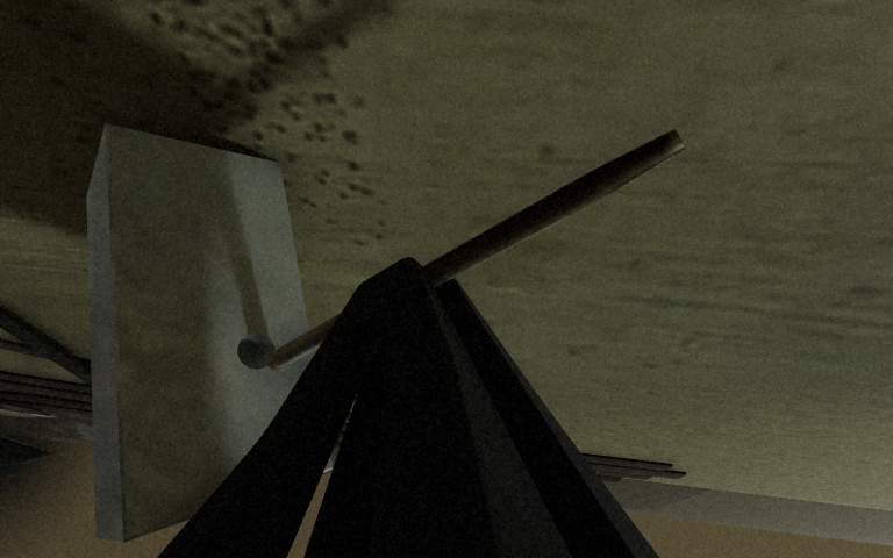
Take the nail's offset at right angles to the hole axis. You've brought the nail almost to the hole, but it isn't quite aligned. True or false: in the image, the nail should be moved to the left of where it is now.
True
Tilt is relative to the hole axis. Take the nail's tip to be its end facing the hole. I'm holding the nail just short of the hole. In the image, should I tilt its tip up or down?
Up
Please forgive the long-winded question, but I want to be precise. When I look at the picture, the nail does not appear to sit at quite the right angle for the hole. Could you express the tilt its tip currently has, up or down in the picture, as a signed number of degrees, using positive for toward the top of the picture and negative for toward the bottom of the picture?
-8.8°
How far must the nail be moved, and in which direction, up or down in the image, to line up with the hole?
3 mm up
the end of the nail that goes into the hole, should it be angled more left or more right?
right
